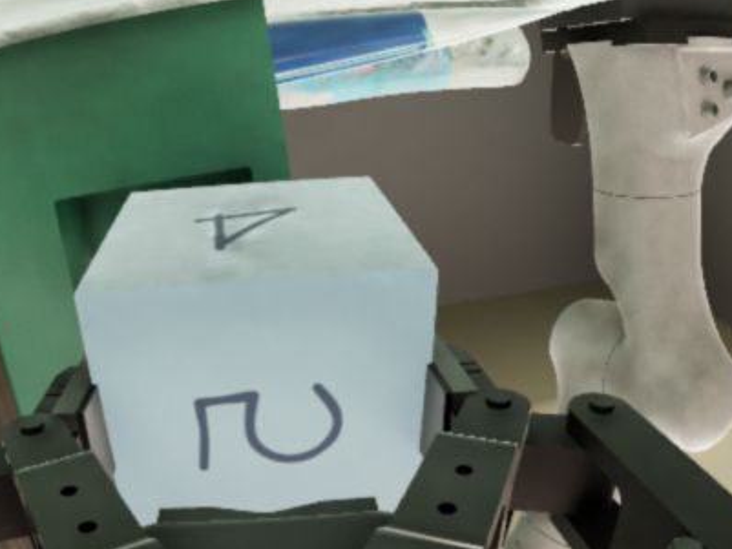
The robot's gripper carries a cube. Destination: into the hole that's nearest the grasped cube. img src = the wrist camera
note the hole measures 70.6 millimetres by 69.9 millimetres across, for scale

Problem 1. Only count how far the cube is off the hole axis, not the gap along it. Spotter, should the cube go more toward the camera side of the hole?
No
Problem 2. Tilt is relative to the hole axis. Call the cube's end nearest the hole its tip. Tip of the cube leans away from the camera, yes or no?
No
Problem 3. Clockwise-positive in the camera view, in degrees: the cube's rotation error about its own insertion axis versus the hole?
5°
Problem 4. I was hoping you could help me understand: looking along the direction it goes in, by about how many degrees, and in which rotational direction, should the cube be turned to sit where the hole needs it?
5° counterclockwise
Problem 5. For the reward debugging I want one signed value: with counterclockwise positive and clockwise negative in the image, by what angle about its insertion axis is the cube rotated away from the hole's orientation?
-5°
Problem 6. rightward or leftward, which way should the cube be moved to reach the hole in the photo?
leftward
